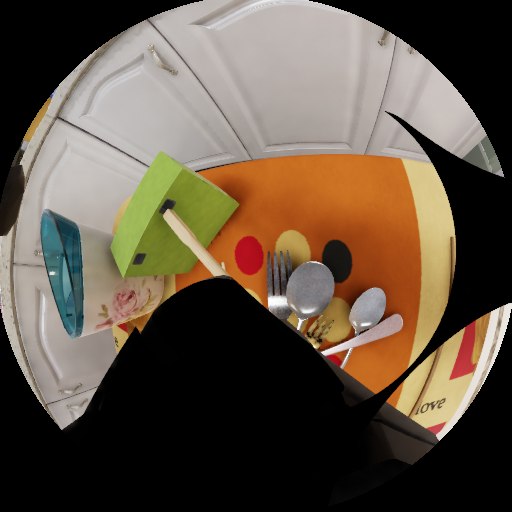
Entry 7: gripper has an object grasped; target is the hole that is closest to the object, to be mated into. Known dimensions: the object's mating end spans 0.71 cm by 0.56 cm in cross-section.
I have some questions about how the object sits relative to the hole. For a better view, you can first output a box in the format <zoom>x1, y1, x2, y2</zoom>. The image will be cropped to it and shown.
<zoom>110, 170, 210, 270</zoom>
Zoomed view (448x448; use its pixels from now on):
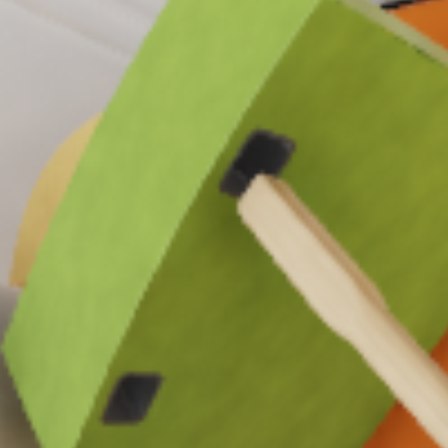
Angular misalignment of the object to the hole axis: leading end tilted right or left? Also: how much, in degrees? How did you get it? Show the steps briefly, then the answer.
Leading end at [257, 192]
30 mm back along its center line: [366, 322]
If it were straight, that would be at [364, 322]
The difference has a component of 0.8 px right
At about 7.91 px/mm, that's 0.8 / 7.91 = 0.1 mm
Its back end leans asin(0.1 / 30) = 0° that way
Answer: 0°
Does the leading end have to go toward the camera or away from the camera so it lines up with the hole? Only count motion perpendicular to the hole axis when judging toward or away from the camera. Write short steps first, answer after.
Leading end at [257, 192], hole at [257, 166]
Gap along the axis ≈ 6.3 mm
Pushed straight in, it lands at [239, 170]
Its miss has a component of 8.7 px toward the camera
Scale that way ≈ 4.63 px/mm
Offset = 8.7 / 4.63 = 1.9 mm
Answer: Away
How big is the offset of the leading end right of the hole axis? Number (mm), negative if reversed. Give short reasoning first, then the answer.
Leading end at [257, 192], hole at [257, 166]
Gap along the axis ≈ 6.3 mm
Pushed straight in, it lands at [239, 170]
Its miss has a component of 16.2 px left
Scale that way ≈ 6.63 px/mm
Offset = 16.2 / 6.63 = 2.4 mm
Answer: -2.4
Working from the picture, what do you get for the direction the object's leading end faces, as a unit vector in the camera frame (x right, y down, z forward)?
[-0.70, -0.66, 0.26]
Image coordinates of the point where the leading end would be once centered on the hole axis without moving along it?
[275, 188]
